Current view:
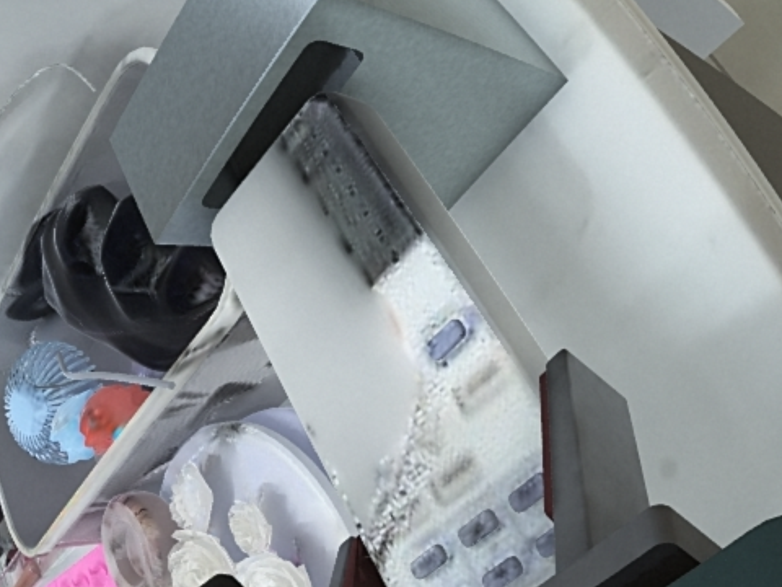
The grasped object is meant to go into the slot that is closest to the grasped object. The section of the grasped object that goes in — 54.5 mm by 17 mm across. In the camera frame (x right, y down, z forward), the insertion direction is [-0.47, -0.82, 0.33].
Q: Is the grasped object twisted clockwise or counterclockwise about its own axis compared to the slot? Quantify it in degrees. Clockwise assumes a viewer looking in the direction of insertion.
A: 5.3° clockwise

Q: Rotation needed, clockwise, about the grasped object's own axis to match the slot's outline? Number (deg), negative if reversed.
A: -5.3

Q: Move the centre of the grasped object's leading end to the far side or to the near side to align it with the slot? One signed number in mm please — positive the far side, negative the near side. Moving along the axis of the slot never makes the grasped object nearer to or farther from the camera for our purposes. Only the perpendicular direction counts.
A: -8.9

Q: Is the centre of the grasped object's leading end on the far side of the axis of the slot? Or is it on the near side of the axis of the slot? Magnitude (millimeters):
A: 8.9 mm to the far side
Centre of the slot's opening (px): x=278, y=131
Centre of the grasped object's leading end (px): x=279, y=161
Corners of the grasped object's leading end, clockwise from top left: x=314, y=85, x=357, y=100, x=251, y=227, x=206, y=221
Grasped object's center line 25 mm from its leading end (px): x=322, y=232
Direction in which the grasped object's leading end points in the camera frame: [-0.47, -0.81, 0.33]
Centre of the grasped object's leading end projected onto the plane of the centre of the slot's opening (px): x=277, y=157
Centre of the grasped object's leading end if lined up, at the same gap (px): x=281, y=135
